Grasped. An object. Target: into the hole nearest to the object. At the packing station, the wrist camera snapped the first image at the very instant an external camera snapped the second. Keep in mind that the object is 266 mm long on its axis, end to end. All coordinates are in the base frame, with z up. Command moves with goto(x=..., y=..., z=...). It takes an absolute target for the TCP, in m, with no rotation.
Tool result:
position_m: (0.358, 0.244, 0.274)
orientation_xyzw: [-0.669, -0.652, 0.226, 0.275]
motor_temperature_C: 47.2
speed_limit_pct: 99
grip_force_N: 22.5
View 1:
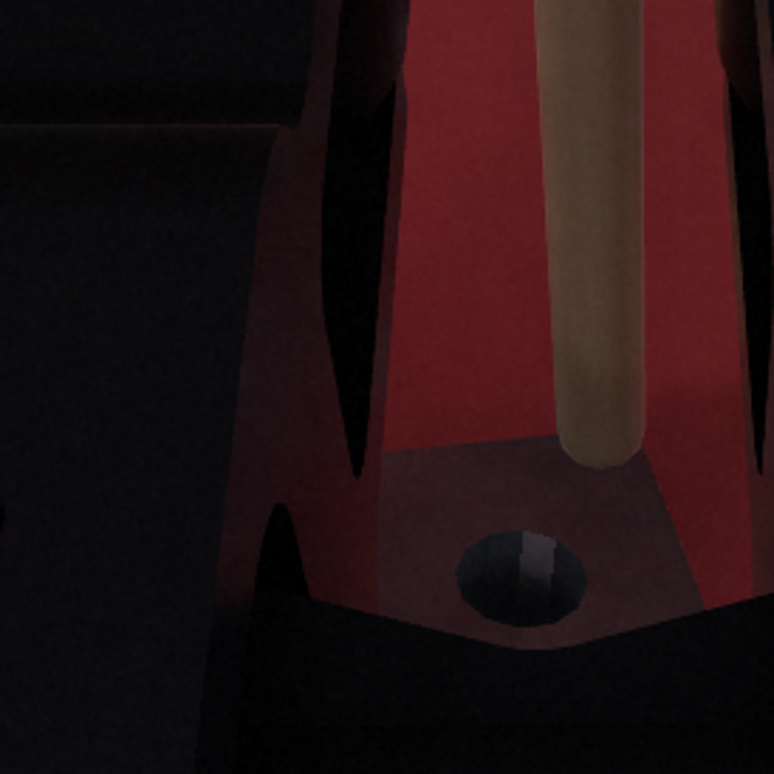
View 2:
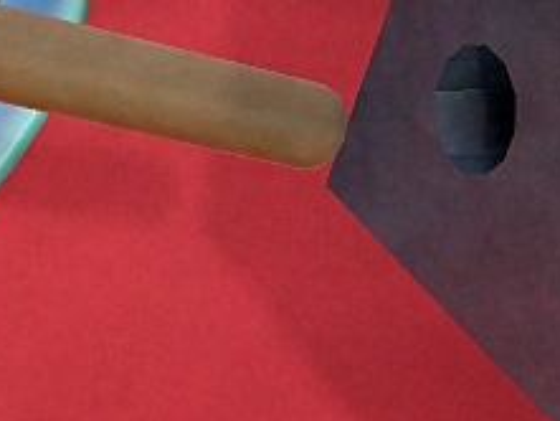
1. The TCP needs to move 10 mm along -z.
goto(x=0.358, y=0.244, z=0.264)
